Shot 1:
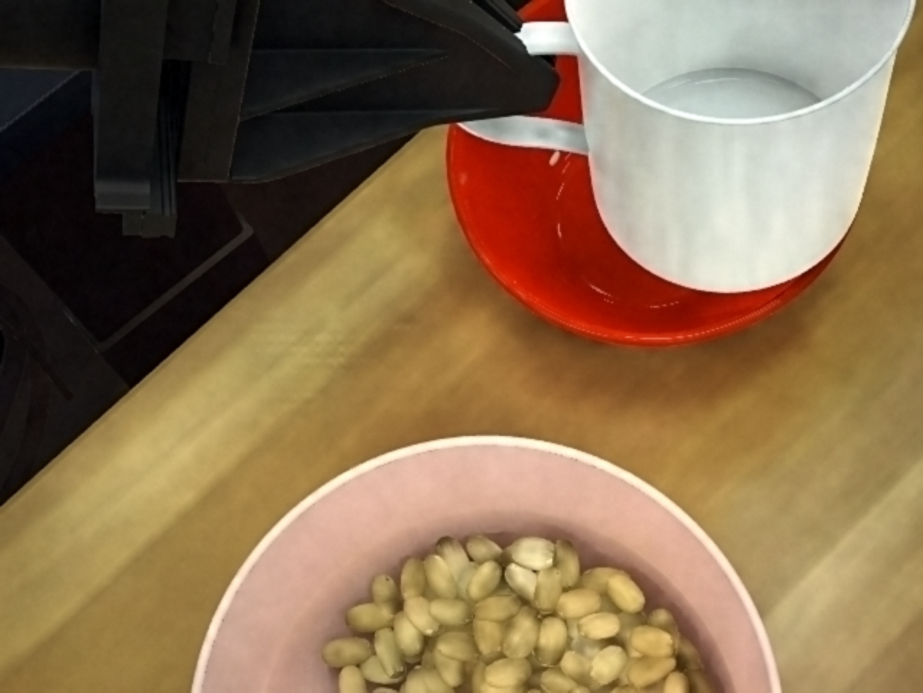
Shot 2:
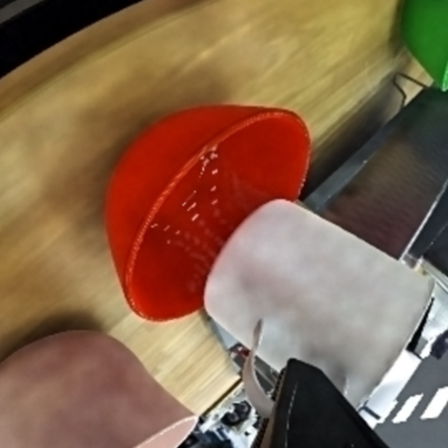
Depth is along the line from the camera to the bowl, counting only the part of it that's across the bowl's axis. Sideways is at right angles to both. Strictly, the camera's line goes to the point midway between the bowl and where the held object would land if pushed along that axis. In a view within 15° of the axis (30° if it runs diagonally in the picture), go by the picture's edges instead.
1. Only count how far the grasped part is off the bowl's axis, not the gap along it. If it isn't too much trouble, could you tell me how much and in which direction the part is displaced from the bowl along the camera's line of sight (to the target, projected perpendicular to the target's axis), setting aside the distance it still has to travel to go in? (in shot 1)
13.1 mm toward the camera
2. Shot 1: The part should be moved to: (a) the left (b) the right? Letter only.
a
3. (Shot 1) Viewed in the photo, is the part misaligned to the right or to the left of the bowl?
Right
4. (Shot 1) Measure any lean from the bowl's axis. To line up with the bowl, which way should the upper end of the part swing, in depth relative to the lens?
Toward the lens
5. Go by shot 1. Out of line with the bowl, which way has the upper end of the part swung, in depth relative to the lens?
Away from the lens
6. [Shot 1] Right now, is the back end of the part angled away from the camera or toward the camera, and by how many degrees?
Away from the camera, 6 degrees
